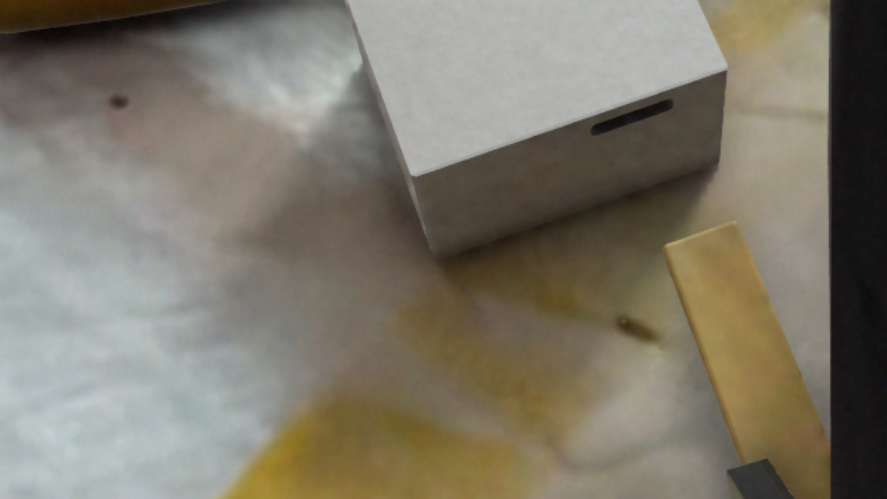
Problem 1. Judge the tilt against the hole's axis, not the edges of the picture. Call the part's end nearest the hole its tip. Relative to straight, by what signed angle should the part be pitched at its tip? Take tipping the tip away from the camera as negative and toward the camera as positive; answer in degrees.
-5°
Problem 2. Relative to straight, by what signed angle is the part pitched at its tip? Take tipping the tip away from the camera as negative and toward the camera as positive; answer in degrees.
+5°
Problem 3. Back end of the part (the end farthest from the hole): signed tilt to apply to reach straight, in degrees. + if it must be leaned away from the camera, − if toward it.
-5°
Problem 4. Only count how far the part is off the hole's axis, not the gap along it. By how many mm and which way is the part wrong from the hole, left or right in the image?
2.4 mm right
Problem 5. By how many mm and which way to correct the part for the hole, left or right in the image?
2.4 mm left
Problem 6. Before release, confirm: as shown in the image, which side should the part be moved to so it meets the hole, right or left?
Left
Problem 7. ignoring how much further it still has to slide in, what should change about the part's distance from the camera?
make it closer
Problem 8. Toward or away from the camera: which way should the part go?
Toward the camera
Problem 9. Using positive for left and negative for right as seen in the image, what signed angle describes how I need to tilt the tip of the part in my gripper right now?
2°
